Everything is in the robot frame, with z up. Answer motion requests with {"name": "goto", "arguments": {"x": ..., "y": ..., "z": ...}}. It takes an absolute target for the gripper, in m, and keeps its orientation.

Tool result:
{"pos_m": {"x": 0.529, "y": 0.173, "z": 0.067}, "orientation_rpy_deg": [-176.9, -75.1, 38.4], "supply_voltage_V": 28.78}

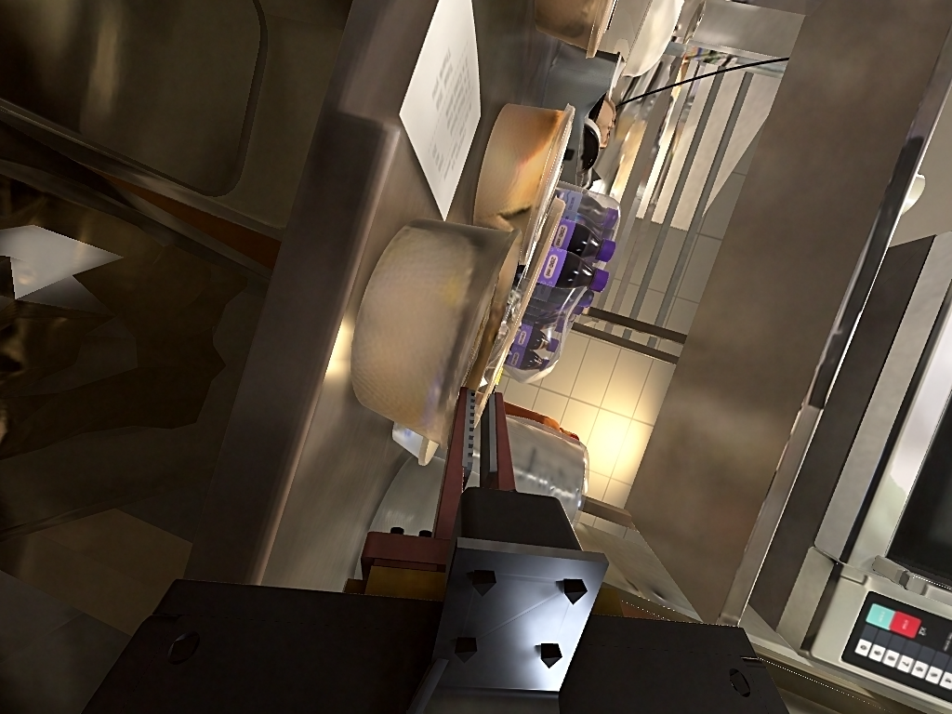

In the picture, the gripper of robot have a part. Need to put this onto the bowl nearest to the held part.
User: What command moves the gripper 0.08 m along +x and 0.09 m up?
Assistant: {"name": "goto", "arguments": {"x": 0.609, "y": 0.173, "z": 0.157}}
